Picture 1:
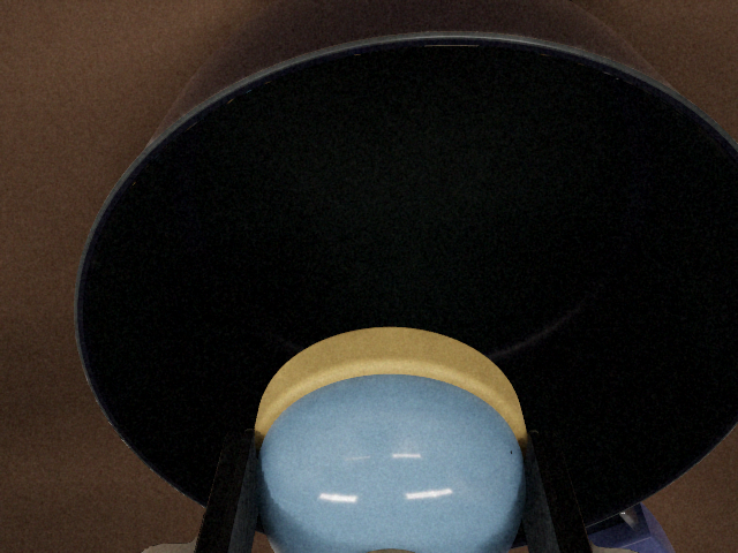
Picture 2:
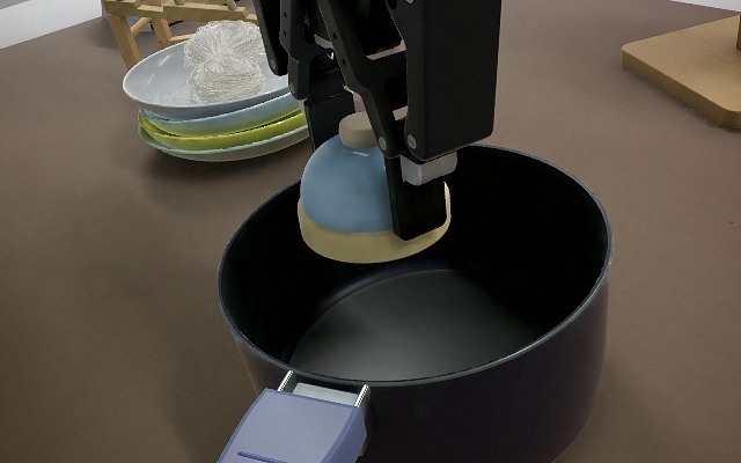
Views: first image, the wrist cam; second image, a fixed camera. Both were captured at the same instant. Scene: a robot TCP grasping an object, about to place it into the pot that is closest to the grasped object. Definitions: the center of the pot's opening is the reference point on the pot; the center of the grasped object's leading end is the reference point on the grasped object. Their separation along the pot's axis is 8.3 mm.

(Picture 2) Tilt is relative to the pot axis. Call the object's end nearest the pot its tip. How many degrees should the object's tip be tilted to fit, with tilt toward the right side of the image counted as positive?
4°
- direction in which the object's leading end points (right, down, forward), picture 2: [0.10, 0.85, 0.52]
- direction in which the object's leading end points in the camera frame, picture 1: [0.02, -0.54, 0.84]
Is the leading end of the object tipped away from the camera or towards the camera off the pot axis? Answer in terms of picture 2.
towards
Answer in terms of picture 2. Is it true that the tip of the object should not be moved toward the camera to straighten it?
Yes
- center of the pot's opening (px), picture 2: (407, 237)
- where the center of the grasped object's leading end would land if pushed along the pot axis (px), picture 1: (388, 403)
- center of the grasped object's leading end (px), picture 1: (389, 429)
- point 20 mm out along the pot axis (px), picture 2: (400, 199)
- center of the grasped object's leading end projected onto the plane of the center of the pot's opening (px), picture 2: (378, 237)
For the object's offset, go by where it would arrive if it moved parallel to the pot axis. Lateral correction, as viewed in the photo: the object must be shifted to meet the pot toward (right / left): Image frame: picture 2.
Right
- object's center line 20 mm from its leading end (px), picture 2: (370, 180)
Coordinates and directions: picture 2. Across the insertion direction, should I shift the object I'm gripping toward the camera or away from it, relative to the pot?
I should shift it toward the camera.
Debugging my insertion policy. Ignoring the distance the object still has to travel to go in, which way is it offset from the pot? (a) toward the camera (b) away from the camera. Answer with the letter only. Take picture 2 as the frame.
b
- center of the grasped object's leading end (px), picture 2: (375, 221)
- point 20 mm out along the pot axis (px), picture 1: (431, 444)
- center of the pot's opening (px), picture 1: (426, 379)
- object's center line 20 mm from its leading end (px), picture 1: (390, 496)
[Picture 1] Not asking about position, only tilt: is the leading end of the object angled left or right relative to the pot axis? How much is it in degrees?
0°
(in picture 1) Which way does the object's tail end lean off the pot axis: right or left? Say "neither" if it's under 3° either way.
neither
